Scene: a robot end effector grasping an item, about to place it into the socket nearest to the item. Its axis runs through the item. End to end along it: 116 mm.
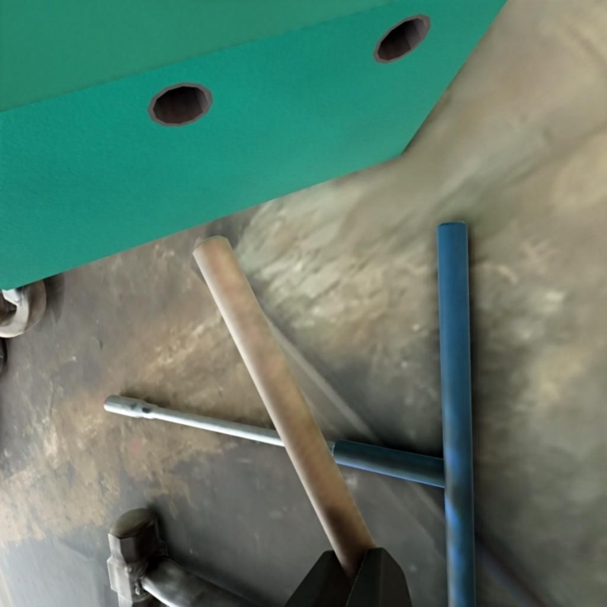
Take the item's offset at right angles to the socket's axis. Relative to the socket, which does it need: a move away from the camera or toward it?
toward

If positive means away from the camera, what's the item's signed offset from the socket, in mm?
+12.8 mm

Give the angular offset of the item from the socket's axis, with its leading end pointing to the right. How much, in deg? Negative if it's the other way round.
-4

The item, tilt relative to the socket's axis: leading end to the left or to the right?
left

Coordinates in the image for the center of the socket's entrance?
(181, 106)

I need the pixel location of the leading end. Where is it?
(208, 242)

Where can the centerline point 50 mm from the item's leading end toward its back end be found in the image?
(290, 414)

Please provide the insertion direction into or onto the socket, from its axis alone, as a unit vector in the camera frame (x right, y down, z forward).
[-0.37, -0.92, 0.08]

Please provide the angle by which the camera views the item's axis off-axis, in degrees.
73°

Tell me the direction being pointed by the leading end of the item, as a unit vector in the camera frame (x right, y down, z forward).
[-0.44, -0.89, 0.07]

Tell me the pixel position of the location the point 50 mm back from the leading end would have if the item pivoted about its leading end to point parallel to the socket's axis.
(277, 420)

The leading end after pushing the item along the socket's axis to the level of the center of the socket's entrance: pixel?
(169, 141)

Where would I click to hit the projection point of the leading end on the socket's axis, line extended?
(225, 219)

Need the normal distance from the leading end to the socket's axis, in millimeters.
14.2 mm
